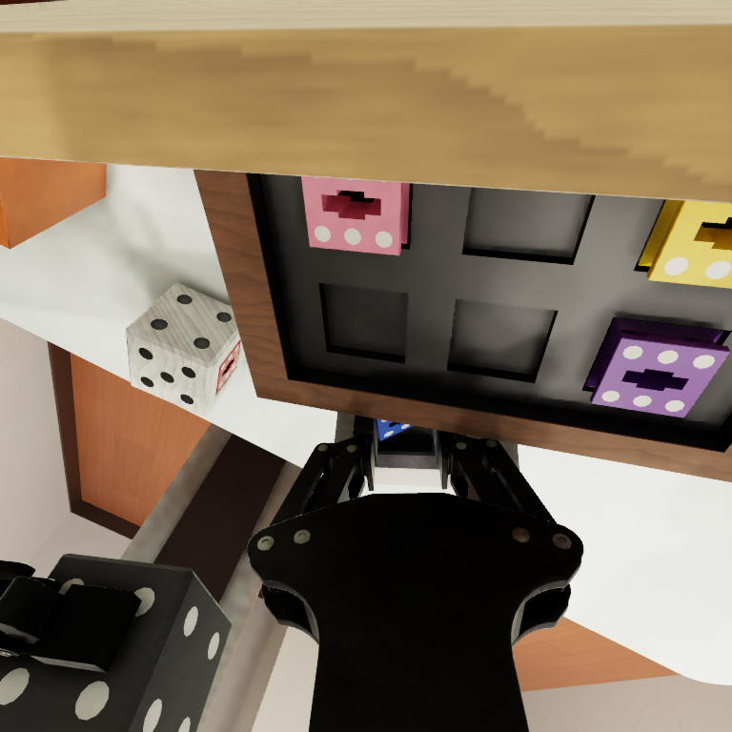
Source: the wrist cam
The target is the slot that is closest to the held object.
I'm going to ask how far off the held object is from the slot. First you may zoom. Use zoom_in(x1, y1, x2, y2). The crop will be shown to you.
zoom_in(340, 350, 460, 470)
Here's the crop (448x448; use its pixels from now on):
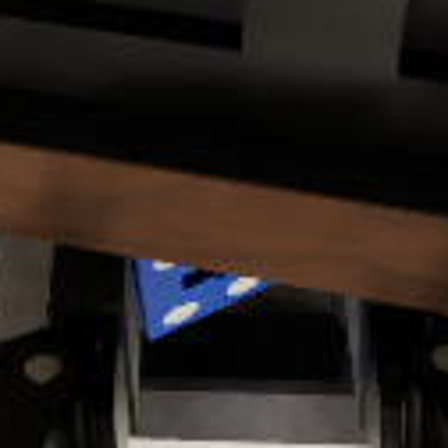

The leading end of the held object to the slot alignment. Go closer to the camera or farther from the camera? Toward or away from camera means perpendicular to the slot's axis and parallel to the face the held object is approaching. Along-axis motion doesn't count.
Closer

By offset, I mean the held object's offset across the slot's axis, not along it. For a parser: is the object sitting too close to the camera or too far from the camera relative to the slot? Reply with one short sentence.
It is too far from the camera.

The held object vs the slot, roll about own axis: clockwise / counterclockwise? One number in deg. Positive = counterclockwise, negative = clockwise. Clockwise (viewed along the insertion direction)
29

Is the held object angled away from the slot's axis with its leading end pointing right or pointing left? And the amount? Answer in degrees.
Left, 4°

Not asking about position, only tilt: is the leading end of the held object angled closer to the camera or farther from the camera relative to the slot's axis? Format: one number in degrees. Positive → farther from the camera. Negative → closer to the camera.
-2
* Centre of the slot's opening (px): (227, 324)
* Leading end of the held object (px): (225, 262)
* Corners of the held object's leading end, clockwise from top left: (110, 271), (301, 183), (342, 253), (146, 344)
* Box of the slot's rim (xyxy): [113, 270, 347, 381]
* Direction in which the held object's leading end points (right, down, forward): [0.09, 0.50, 0.86]
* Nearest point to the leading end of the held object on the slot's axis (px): (225, 315)
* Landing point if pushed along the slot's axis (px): (228, 272)
